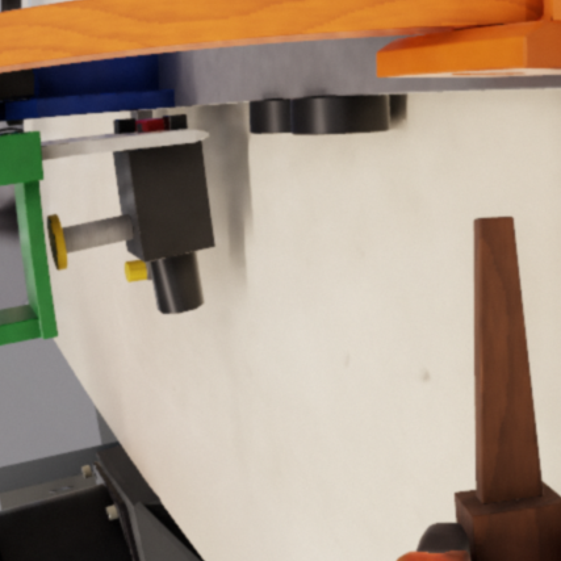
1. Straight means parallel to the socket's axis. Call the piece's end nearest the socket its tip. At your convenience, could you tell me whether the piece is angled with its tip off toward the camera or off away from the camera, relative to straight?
Away

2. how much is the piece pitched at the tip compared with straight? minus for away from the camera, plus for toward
-10°
